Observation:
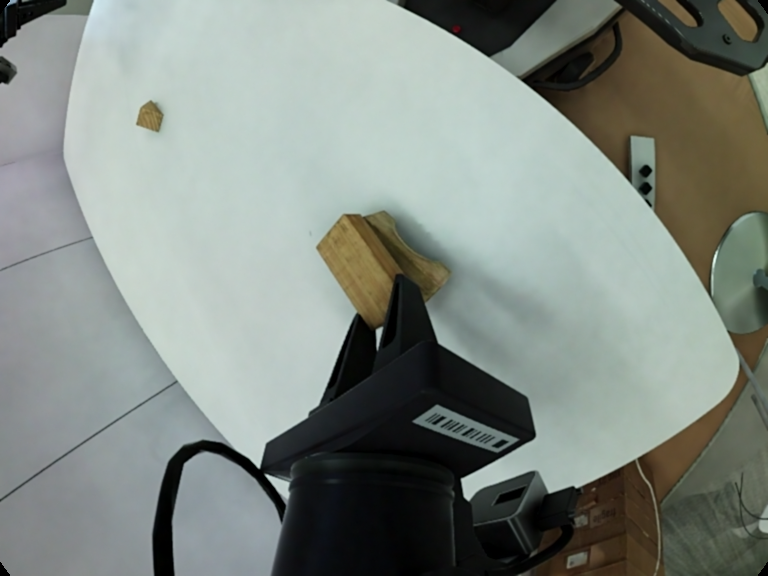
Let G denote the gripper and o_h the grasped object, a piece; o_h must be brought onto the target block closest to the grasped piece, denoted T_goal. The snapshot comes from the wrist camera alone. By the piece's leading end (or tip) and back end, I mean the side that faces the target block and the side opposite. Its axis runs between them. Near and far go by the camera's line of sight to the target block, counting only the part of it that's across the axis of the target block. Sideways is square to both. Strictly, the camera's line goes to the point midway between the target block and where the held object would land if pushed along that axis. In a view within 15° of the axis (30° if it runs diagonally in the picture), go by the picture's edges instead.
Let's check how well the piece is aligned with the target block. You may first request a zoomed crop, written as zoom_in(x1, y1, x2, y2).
zoom_in(260, 120, 490, 350)
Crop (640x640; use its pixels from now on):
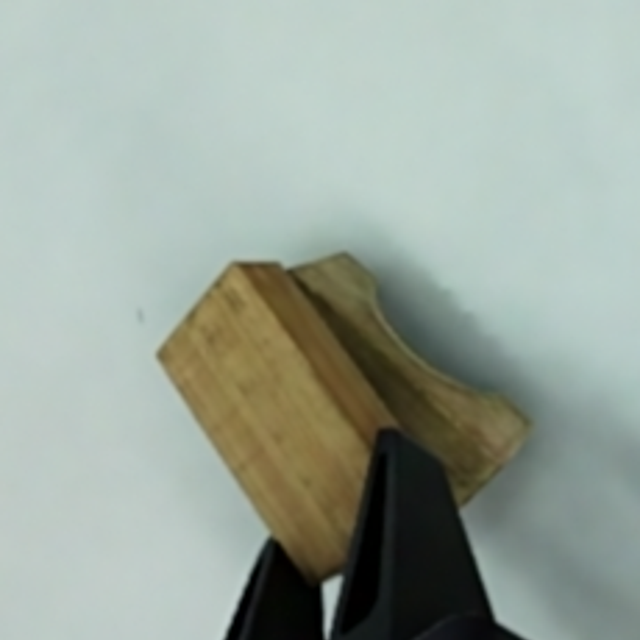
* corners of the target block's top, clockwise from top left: (285, 264), (505, 466), (417, 556), (217, 365)
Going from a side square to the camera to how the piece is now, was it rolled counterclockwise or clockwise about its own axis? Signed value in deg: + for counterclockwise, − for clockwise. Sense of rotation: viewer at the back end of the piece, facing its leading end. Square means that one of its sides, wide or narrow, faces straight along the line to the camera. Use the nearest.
27
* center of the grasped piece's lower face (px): (315, 415)
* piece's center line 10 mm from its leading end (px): (286, 421)
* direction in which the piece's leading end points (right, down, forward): [0.54, -0.17, 0.83]
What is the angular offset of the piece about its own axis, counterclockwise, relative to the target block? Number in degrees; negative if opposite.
-7
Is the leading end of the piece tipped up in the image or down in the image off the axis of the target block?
down
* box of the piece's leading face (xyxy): [200, 258, 450, 572]
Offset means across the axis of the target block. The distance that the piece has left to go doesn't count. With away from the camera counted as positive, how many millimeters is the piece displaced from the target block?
4.4 mm
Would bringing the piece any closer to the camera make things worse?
No
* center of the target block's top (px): (352, 412)
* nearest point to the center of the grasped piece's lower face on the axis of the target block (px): (340, 420)
